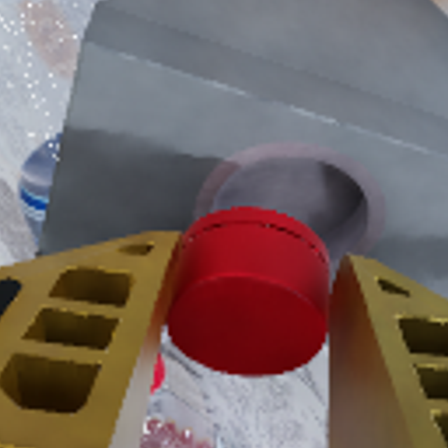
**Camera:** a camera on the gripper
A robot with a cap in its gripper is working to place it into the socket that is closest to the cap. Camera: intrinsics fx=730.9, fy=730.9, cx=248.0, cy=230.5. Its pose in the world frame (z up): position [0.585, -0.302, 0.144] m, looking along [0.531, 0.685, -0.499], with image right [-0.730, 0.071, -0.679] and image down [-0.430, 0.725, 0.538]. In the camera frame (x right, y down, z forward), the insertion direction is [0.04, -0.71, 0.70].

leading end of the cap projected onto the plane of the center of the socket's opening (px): (255, 191)

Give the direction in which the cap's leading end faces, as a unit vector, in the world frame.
[0.61, -0.02, -0.79]
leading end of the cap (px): (252, 262)
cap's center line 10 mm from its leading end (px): (247, 302)

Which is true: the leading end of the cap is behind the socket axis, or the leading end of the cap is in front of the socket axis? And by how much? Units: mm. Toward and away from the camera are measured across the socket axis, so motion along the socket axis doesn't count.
7.7 mm in front

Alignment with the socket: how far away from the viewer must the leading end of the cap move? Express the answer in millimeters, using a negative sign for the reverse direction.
+7.7

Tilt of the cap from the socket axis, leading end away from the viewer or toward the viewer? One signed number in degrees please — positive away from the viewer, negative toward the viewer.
0
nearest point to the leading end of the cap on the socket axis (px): (288, 289)
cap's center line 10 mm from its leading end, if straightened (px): (250, 303)

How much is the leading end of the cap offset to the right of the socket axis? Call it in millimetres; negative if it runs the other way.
-7.2

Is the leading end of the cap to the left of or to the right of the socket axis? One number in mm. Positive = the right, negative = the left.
-7.2
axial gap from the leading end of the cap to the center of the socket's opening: 20.5 mm

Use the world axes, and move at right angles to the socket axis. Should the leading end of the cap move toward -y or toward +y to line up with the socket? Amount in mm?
8.1 mm +y
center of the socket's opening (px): (288, 218)
